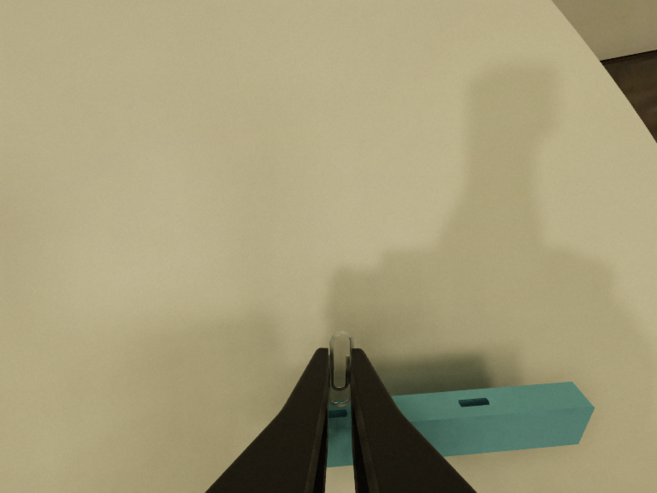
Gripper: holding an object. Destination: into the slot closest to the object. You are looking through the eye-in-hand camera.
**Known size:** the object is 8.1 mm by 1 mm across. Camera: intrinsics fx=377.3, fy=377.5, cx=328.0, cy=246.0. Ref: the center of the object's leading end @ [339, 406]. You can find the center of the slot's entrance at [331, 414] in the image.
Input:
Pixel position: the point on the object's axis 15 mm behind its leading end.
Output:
[339, 370]
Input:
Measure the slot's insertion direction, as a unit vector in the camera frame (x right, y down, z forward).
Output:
[0.01, 0.89, 0.46]
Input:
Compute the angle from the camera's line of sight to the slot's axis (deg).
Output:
39
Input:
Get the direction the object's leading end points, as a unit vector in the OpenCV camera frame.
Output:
[0.01, 0.89, 0.45]
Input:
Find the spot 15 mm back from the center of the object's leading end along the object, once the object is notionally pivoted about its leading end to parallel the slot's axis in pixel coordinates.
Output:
[339, 370]
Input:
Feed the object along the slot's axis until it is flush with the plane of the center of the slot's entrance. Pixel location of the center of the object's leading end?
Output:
[339, 408]
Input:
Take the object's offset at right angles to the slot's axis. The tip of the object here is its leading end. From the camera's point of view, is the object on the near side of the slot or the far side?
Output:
The far side.
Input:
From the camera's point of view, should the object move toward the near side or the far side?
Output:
Toward the near side.
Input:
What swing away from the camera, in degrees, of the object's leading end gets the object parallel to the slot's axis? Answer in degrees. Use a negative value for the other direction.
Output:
1
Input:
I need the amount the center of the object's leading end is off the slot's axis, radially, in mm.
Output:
3
